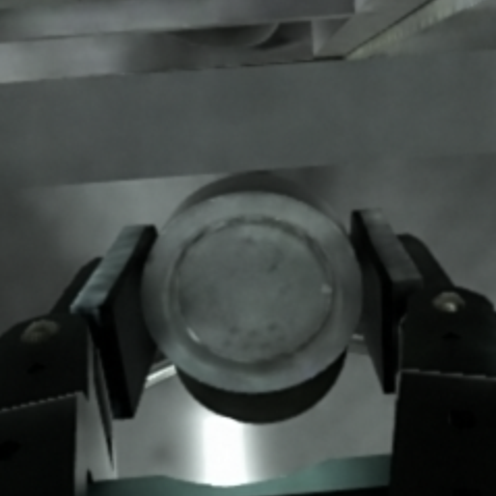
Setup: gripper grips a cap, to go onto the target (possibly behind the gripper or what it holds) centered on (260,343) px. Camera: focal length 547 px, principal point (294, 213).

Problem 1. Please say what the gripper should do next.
Tilt the cap's rear end 8° toward the viewer, pivoting on its leading end. Move the cap 1.1 mm to the right and 20.4 mm away from the viewer. Then push it straight on.
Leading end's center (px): (255, 270)
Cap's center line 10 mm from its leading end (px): (254, 292)
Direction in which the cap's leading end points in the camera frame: [-0.05, -0.32, 0.95]
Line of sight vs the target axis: 24°
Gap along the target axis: 9.9 mm
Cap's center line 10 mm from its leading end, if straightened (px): (254, 285)
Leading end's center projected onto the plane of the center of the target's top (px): (255, 257)
